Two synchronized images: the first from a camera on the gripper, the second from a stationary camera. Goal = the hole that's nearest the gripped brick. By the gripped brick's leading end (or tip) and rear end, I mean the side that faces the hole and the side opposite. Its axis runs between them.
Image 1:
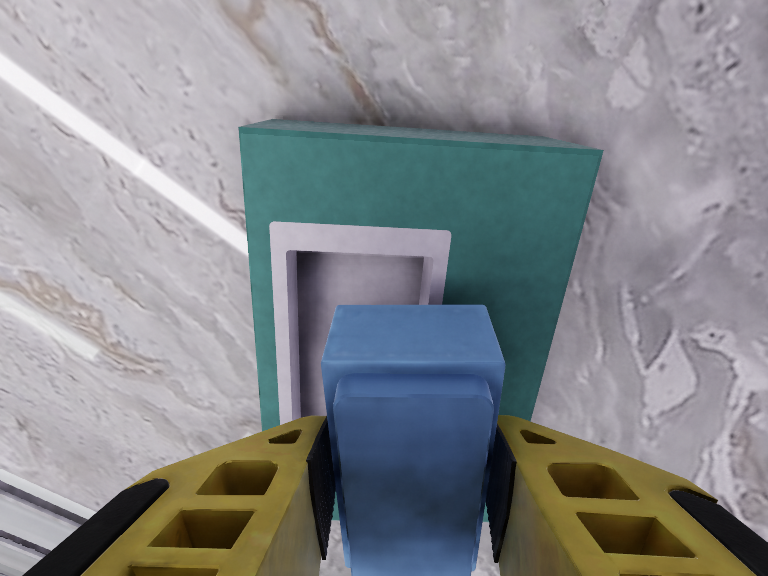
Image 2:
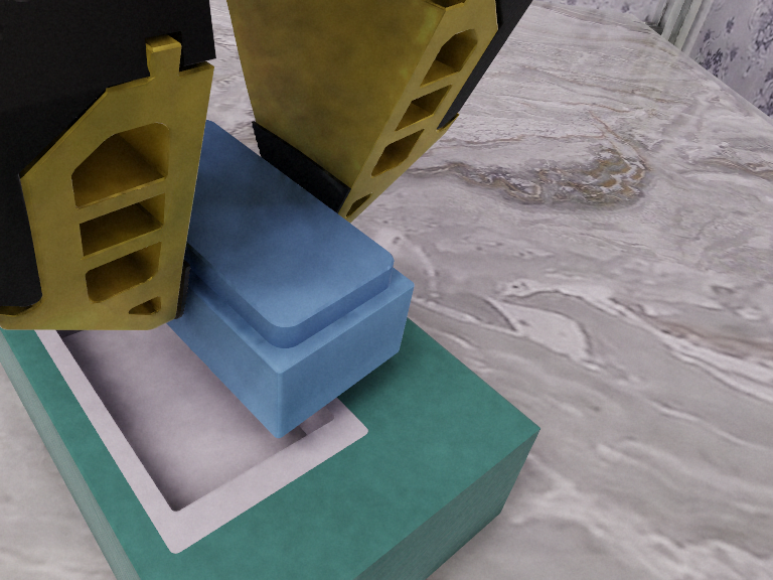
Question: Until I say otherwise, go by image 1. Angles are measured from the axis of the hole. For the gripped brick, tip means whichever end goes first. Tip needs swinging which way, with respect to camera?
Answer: Away from the camera.
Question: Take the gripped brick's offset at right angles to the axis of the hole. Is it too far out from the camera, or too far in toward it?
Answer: Too far out from the camera, 5.1 mm.
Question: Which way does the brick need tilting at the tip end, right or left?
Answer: Left
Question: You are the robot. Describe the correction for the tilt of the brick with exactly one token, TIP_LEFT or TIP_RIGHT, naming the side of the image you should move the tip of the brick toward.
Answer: TIP_LEFT
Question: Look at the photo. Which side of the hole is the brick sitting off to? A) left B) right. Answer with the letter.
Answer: B
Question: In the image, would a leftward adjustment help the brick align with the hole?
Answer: Yes
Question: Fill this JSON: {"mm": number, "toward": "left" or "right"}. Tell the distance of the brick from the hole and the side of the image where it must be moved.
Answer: {"mm": 13.3, "toward": "left"}
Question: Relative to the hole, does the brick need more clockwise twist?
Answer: Yes.
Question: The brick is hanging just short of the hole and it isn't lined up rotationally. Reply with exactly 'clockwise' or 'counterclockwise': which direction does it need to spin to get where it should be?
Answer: clockwise
